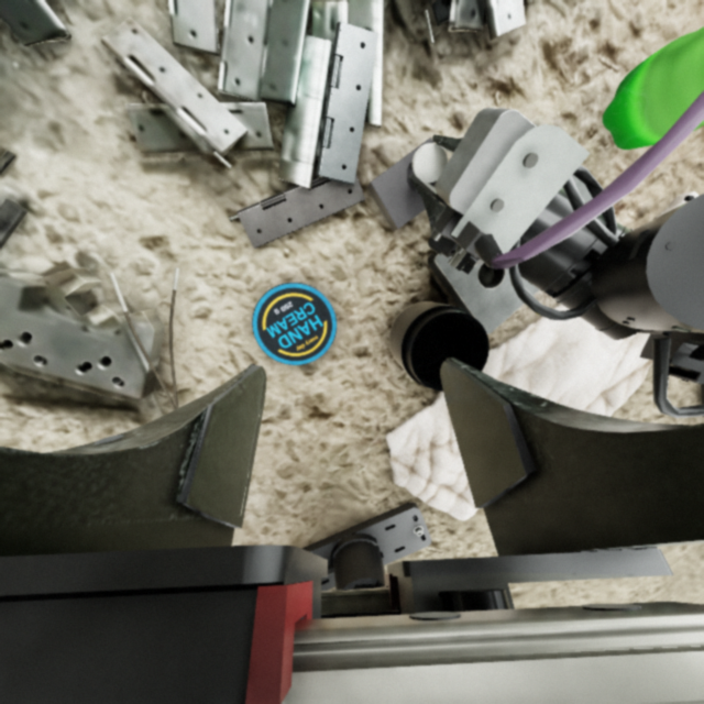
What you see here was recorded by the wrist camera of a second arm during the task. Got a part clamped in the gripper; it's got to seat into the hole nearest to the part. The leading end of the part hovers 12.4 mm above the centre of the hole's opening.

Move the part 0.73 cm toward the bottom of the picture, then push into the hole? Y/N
No. Tilt the part's rear end 10.5° to the right and 22.1° toward the top of the picture, pivoting on its leading end. Then make that move, and guide it straight in.
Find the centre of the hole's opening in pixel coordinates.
[422, 175]
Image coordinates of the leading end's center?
[428, 162]
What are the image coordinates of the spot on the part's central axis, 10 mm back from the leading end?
[429, 163]
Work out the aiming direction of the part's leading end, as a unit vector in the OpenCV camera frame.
[0.06, -0.59, 0.80]
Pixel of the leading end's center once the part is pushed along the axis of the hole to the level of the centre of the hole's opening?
[423, 167]
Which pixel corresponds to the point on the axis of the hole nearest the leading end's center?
[427, 171]
